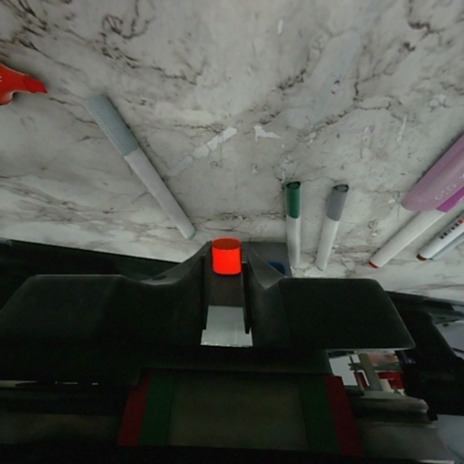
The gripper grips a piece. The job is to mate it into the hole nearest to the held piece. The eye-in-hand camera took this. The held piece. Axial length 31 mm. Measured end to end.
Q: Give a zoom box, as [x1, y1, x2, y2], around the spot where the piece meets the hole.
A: [190, 210, 290, 310]
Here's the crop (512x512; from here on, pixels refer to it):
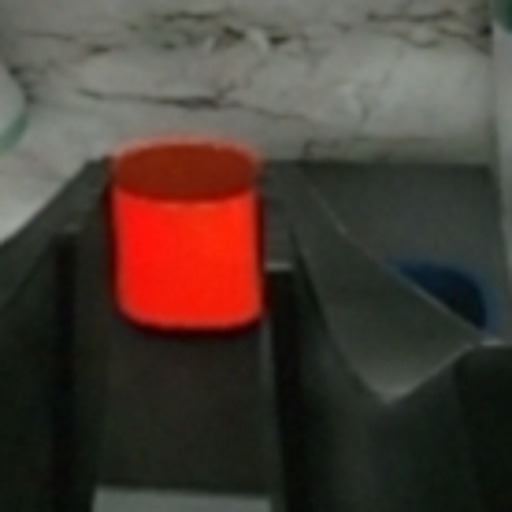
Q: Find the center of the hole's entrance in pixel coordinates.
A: [192, 297]
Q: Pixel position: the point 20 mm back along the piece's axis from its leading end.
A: [188, 215]
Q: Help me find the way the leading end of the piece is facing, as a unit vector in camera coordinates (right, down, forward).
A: [0.03, 0.76, 0.65]
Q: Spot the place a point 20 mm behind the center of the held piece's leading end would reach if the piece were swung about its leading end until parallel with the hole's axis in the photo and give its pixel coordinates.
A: [188, 226]
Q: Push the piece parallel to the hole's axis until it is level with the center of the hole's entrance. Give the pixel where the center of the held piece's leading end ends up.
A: [195, 313]
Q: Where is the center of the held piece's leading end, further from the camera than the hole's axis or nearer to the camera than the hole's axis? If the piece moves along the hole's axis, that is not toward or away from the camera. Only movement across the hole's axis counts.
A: nearer
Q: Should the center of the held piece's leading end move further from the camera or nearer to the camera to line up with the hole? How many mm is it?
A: 3.5 mm further
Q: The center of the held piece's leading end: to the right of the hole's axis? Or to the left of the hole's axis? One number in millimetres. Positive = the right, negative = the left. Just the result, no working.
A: 0.3
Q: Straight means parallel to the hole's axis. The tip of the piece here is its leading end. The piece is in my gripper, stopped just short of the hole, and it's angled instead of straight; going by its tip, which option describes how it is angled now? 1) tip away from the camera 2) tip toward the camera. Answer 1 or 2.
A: 2
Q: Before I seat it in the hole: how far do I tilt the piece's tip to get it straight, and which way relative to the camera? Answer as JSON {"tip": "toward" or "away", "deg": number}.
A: {"tip": "away", "deg": 6.9}
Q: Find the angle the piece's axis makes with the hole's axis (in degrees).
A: 6.9
